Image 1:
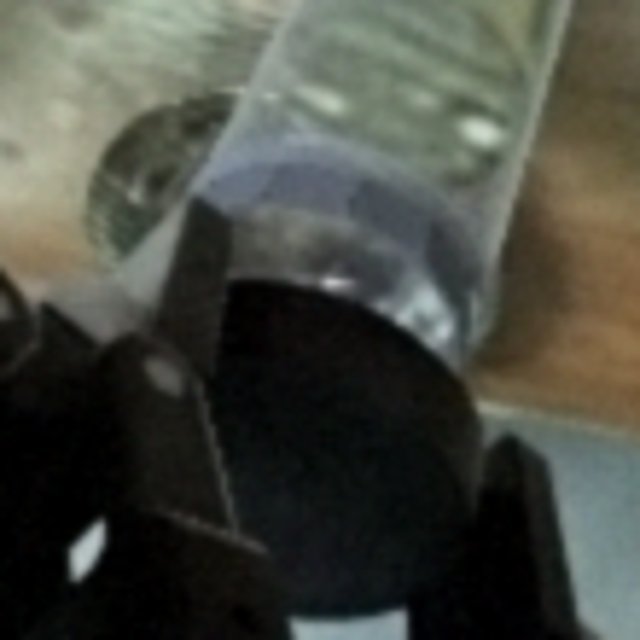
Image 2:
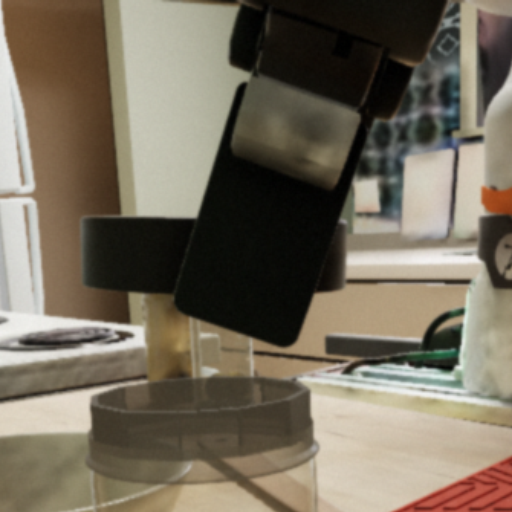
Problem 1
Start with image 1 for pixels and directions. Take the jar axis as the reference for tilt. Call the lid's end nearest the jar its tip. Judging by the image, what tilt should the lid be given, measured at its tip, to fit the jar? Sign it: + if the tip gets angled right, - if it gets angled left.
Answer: 2°
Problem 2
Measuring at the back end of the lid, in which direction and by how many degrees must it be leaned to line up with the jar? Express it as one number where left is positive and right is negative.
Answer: +2°
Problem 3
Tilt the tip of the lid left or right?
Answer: Right
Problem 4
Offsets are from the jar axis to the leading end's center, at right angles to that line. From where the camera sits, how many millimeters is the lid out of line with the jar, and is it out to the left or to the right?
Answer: 3 mm, to the right
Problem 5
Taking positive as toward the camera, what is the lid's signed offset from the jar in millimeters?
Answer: +4 mm
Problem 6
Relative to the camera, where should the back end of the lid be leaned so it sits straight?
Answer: Away from the camera
